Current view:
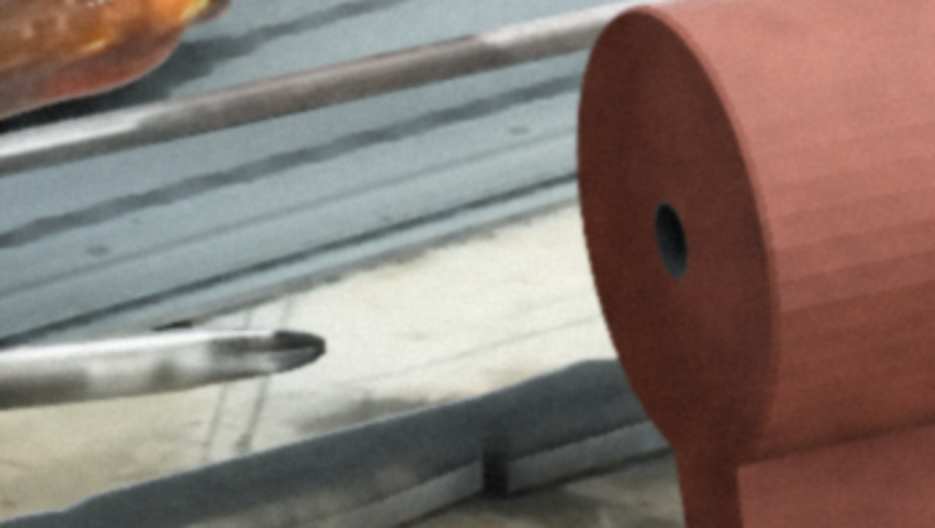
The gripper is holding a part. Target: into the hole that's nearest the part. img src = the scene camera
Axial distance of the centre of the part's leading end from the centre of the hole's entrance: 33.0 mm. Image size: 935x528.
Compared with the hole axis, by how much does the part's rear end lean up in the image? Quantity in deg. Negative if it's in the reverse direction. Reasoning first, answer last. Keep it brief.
Leading end at [325, 344]
20 mm back along its center line: [98, 367]
If it were straight, that would be at [100, 391]
The difference has a component of 23.2 px up in the image
At about 12.17 px/mm, that's 23.2 / 12.17 = 1.9 mm
Its rear end leans asin(1.9 / 20) = 5° that way, so its leading end points down in the image
Final answer: 5

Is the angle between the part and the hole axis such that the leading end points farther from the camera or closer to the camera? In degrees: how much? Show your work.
If it were straight, the part would be seen about 71° from end-on
It's seen about 70° from end-on
Its rear end leans 71 - 70 = 1° closer to the camera, so its leading end points farther from the camera
Final answer: Farther, 1 degree

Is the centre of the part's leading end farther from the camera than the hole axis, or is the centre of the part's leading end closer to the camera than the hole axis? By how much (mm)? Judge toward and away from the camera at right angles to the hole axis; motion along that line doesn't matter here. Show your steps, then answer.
Leading end at [325, 344], hole at [671, 239]
Gap along the axis ≈ 33.0 mm
Pushed straight in, it lands at [683, 271]
Its miss has a component of 5.9 px closer to the camera
Scale that way ≈ 4.44 px/mm
Offset = 5.9 / 4.44 = 1.3 mm
Final answer: Closer, 1.3 mm

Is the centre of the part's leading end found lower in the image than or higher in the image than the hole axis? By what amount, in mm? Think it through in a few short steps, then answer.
Leading end at [325, 344], hole at [671, 239]
Gap along the axis ≈ 33.0 mm
Pushed straight in, it lands at [683, 271]
Its miss has a component of 33.9 px down in the image
Scale that way ≈ 11.71 px/mm
Offset = 33.9 / 11.71 = 2.9 mm
Final answer: Lower, 2.9 mm

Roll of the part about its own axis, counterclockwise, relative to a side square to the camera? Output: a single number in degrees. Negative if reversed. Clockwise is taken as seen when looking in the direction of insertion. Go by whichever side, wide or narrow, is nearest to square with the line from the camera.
-7

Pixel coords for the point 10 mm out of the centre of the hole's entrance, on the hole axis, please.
[564, 261]
